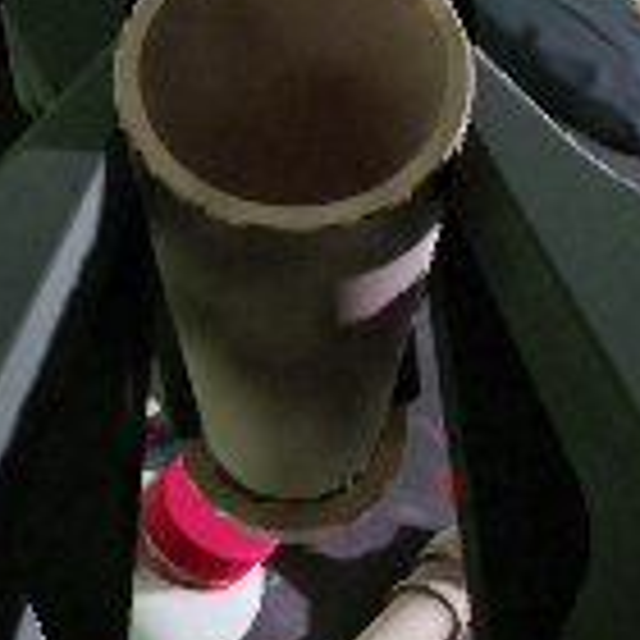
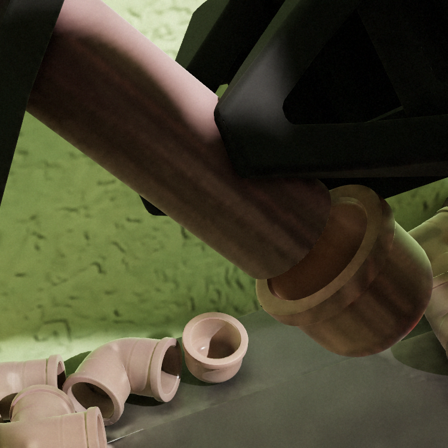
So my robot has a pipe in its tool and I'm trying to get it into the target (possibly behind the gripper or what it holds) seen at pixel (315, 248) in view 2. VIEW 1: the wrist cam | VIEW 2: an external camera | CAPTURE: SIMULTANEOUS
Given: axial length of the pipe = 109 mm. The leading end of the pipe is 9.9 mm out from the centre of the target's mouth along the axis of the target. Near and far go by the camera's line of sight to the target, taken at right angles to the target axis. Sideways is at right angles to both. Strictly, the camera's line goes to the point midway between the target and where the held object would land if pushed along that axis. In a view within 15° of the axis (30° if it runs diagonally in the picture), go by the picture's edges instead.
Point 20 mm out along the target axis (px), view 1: (288, 385)
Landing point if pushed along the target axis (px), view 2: (314, 254)

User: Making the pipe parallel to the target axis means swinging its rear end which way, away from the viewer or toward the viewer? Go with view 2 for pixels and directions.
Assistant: Away

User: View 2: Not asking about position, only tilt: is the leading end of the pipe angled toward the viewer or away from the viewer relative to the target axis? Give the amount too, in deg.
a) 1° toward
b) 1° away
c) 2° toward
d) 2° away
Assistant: d
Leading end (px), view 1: (293, 417)
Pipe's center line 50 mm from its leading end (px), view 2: (121, 101)

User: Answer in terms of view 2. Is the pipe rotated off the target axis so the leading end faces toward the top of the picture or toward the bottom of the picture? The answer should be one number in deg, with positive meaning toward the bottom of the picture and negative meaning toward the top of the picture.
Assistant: -3

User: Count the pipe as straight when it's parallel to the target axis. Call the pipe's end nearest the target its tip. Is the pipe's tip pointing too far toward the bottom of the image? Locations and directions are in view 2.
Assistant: No
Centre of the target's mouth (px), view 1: (290, 423)

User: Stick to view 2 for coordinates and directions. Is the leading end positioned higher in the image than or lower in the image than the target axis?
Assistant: Lower
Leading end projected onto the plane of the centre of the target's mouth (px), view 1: (294, 434)
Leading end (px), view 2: (285, 229)
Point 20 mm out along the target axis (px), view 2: (257, 197)
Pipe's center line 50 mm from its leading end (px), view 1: (293, 318)

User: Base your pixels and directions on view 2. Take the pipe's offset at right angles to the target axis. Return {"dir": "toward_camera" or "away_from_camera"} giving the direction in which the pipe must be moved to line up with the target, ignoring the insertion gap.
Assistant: {"dir": "away_from_camera"}

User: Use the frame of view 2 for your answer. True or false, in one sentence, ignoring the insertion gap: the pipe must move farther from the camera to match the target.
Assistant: True, it must move farther from the camera.
